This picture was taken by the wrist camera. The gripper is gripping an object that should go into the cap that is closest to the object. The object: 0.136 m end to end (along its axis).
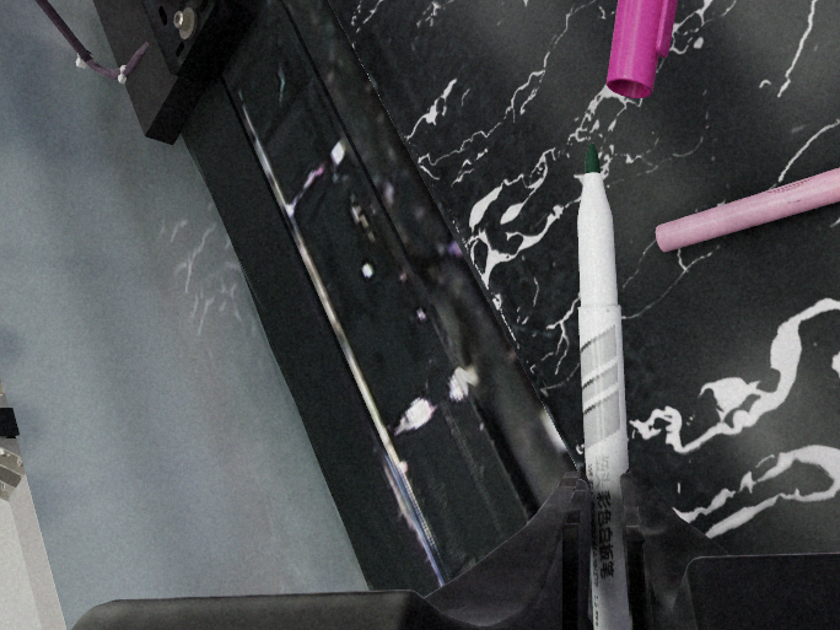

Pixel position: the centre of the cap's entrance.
(629, 88)
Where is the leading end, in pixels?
(591, 143)
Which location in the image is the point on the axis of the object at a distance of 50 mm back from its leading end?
(602, 366)
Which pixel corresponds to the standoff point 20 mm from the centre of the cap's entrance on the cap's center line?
(615, 177)
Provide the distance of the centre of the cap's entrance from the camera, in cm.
16.1 cm
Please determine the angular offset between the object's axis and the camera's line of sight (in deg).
74.3 degrees
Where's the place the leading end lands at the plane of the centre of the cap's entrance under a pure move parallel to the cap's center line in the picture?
(601, 73)
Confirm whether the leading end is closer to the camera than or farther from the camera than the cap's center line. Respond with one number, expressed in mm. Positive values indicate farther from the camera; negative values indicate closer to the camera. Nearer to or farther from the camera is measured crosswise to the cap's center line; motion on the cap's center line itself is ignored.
-5.3
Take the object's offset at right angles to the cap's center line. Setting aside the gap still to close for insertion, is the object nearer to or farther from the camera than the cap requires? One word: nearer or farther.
nearer
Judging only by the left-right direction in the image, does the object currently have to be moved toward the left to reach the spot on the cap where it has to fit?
No
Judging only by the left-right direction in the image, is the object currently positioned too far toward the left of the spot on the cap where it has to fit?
Yes
